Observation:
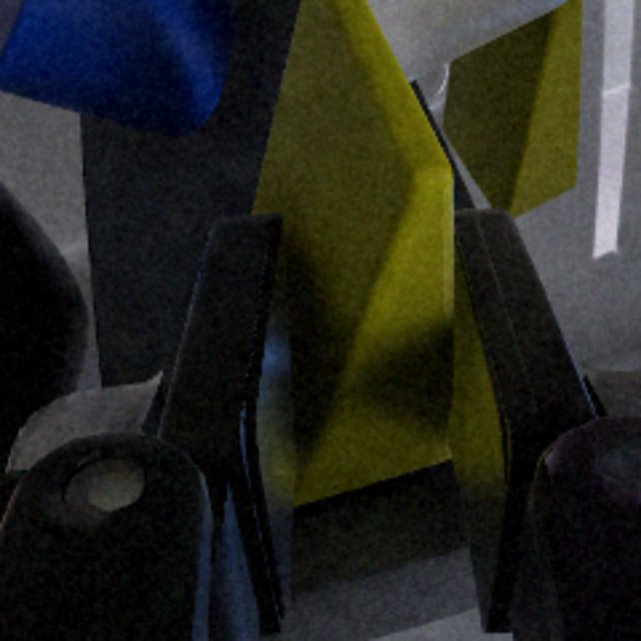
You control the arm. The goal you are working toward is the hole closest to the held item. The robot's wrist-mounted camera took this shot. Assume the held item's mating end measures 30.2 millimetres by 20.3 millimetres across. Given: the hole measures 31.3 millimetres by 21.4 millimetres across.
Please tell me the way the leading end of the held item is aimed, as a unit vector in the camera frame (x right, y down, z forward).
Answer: [0.13, 0.68, 0.73]
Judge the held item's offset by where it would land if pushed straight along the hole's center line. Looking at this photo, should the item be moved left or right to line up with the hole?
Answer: It should be moved left.
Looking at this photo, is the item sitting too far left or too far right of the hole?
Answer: It's sitting too far right.
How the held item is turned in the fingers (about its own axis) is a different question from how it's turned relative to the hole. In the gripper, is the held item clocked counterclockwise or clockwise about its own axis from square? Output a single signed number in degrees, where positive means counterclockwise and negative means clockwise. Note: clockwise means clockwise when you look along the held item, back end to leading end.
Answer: 13
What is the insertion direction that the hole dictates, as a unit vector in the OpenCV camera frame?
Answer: [0.13, 0.65, 0.75]
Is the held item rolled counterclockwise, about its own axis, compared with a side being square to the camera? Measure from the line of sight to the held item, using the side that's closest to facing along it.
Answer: Yes
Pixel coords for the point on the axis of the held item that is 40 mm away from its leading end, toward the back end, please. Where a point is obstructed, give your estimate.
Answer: x=271, y=138
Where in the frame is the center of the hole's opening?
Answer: x=316, y=387
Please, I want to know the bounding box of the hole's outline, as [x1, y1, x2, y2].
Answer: [209, 261, 442, 530]
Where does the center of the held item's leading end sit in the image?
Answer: x=335, y=375
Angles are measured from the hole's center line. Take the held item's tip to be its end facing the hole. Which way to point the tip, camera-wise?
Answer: Away from the camera.
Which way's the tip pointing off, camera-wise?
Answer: Toward the camera.
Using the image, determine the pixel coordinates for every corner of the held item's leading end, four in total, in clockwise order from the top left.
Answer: x=231, y=299, x=378, y=257, x=456, y=460, x=284, y=512
